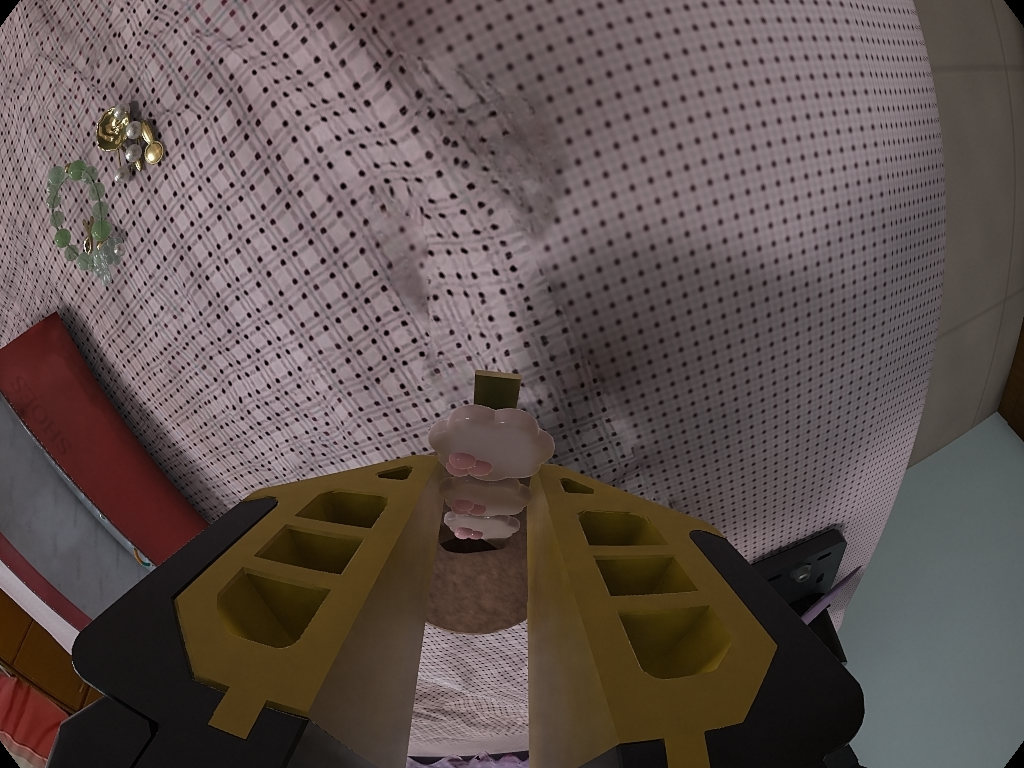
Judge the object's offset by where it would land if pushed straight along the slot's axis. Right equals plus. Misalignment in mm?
2.2 mm

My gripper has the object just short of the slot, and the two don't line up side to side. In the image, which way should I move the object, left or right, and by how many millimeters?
Left, 2.2 mm

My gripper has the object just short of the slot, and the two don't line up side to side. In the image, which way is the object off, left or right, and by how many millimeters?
Right, 2.2 mm

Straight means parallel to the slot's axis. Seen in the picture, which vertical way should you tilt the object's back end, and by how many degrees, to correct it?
Down, 5°

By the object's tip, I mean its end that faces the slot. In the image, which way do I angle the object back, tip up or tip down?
Tip up
